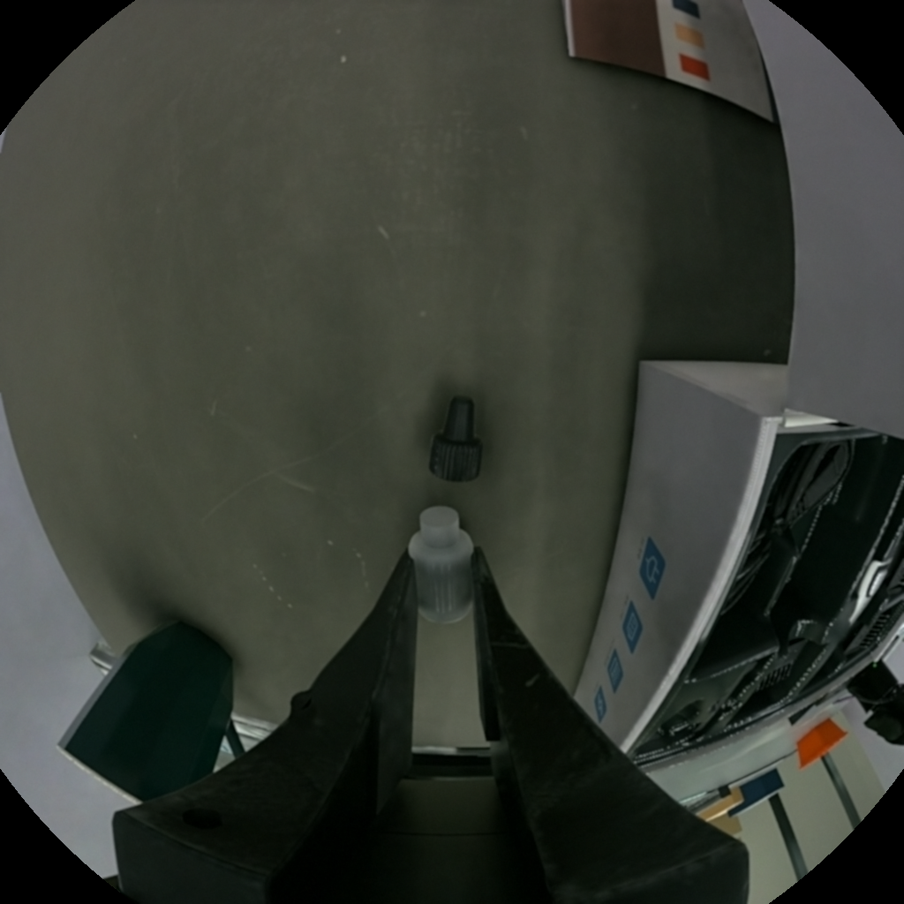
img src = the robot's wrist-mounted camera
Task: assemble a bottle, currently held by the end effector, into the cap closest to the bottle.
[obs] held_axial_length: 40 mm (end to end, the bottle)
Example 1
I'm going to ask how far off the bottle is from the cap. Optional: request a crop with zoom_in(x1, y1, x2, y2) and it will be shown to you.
zoom_in(330, 440, 520, 630)
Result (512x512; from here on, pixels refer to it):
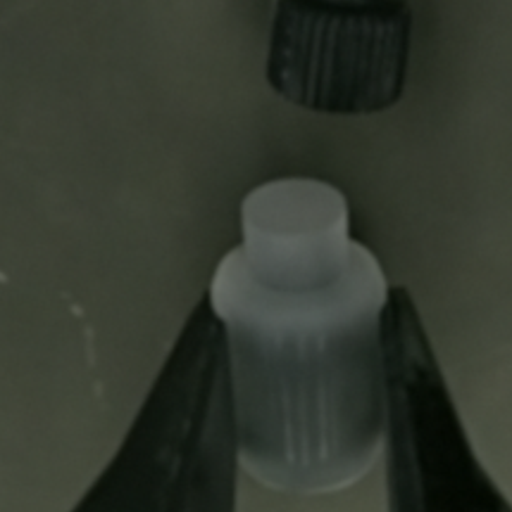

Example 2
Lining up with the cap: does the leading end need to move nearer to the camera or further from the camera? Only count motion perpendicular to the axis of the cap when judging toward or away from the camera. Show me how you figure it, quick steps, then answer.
Leading end at (293, 206), cap at (334, 85)
Gap along the axis ≈ 12.5 mm
Pushed straight in, it lands at (304, 110)
Its miss has a component of 28.3 px nearer to the camera
Scale that way ≈ 4.03 px/mm
Offset = 28.3 / 4.03 = 7.0 mm
Answer: Further

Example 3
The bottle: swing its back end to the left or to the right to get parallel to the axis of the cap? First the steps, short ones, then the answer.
Leading end at (293, 206)
30 mm back along its center line: (304, 394)
If it were straight, that would be at (272, 394)
The difference has a component of 31.2 px to the right
At about 7.67 px/mm, that's 31.2 / 7.67 = 4.1 mm
Its back end leans asin(4.1 / 30) = 8° that way, so its leading end points to the left
Answer: Left

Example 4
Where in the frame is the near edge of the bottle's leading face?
(289, 235)

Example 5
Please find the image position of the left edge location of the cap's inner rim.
(278, 78)

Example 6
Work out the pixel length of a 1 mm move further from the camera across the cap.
3.8

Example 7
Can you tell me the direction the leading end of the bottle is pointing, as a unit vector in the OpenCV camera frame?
[-0.03, -0.91, -0.40]

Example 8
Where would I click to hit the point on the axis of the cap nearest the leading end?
(322, 177)

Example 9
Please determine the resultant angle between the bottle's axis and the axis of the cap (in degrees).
8°
